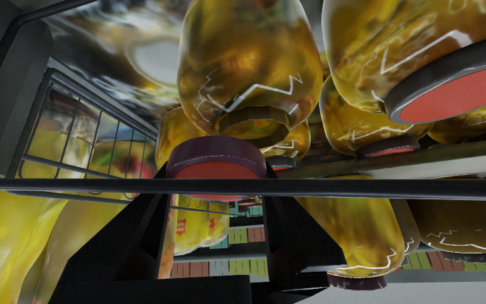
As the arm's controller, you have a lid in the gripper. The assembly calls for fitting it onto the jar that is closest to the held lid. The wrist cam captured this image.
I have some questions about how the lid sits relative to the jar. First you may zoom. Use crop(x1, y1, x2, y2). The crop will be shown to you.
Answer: crop(80, 0, 340, 260)
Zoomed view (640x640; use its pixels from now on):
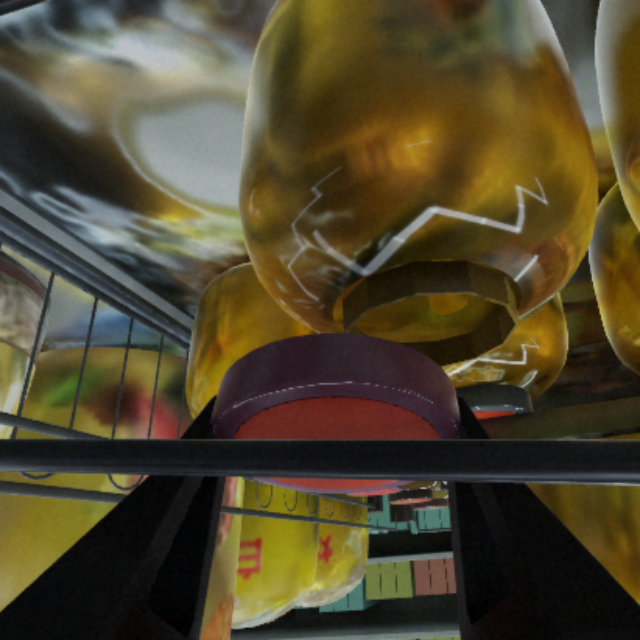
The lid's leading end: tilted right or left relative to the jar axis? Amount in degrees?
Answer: 1 degree right
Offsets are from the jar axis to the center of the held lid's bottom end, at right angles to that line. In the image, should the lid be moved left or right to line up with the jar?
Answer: Right
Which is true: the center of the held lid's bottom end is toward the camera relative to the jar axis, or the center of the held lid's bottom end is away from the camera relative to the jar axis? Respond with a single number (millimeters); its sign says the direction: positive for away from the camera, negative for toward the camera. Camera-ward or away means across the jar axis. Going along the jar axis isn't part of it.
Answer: -9.1
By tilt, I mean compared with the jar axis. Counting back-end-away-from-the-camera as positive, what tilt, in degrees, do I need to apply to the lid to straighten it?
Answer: 14 degrees
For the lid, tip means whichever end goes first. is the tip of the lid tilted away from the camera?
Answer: yes
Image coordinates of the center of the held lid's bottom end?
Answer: (341, 407)
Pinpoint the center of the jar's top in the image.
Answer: (430, 337)
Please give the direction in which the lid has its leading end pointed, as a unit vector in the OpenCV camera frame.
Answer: [-0.05, -0.81, 0.58]
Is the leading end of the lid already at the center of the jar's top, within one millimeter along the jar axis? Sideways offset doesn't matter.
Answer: No
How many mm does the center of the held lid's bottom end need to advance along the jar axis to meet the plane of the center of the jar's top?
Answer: 26.4 mm
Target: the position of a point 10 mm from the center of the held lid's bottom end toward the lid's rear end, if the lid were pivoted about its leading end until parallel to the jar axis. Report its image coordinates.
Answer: (342, 439)
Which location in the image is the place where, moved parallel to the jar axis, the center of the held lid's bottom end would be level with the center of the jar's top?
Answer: (338, 332)
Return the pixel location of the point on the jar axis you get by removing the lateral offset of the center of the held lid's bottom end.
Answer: (438, 408)
